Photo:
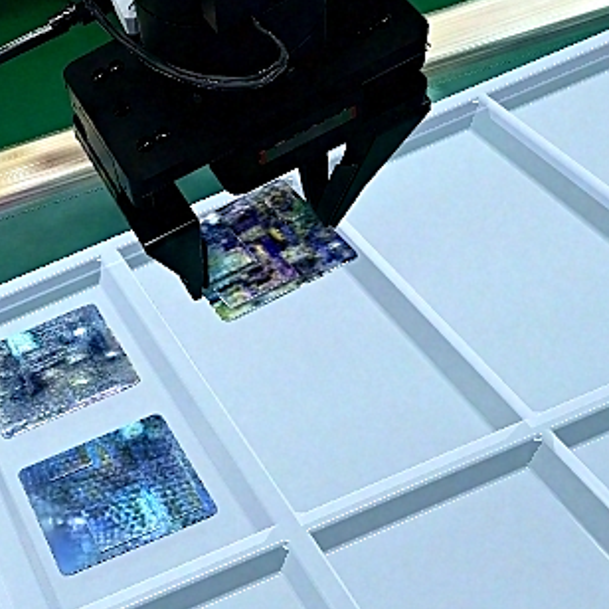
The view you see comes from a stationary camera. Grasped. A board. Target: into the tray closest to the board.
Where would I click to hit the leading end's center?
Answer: (254, 248)

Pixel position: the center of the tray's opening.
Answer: (294, 322)

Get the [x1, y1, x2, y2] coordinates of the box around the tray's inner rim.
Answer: [115, 174, 527, 516]

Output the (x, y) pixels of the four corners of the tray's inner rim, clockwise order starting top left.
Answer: (115, 248), (292, 174), (527, 418), (296, 516)

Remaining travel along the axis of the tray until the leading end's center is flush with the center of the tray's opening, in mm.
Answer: 21 mm

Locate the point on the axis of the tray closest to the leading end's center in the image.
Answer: (295, 284)

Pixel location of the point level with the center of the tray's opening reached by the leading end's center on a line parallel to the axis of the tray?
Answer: (255, 285)

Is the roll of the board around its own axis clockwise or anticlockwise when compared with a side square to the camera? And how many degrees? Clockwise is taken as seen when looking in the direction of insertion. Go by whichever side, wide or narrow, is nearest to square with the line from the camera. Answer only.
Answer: Anticlockwise, 20 degrees

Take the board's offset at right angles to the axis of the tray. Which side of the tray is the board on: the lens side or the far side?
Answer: the far side

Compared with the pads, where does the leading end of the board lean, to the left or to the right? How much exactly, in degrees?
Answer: Hard to tell from this view: somewhere between 52 degrees left and 19 degrees right. A closer look or another angle would help.

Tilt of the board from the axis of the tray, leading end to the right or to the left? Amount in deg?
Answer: Right, 7 degrees

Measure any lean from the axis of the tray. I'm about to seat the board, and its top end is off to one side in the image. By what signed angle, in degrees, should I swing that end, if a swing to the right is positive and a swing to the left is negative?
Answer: 7°

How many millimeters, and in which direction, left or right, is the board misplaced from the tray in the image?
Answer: 16 mm, left

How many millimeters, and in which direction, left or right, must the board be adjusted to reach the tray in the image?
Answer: 16 mm, right

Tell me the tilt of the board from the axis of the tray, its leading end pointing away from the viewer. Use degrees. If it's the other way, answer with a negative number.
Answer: -1

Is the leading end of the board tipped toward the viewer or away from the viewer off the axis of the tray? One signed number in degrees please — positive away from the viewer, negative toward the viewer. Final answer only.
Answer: -1
